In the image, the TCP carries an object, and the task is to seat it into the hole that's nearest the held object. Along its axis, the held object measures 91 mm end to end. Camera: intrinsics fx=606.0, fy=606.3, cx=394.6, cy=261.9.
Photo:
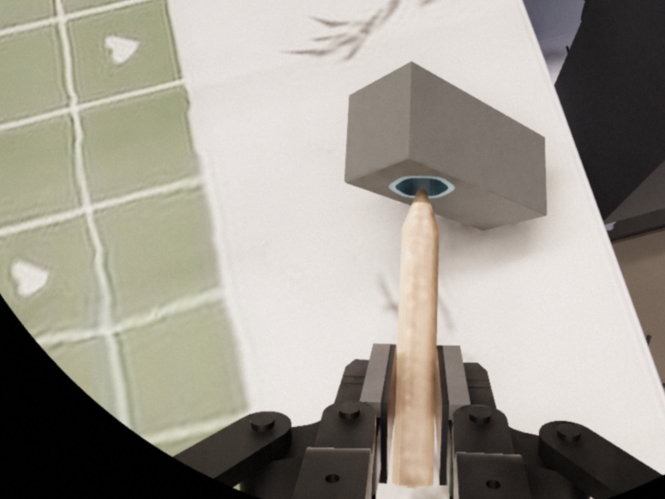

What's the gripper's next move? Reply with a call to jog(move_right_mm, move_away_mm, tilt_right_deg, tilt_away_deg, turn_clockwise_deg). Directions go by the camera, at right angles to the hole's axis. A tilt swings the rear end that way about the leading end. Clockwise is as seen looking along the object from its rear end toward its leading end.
jog(0.0, 2.8, 0, 0, 0)
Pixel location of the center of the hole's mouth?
(421, 187)
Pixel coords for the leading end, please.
(421, 190)
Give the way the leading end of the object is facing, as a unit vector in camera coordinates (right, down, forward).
[0.04, -0.97, 0.23]
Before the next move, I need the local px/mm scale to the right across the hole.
3.0
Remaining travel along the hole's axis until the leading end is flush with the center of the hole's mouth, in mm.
2 mm
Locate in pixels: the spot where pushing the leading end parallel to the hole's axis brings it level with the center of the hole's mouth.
(421, 184)
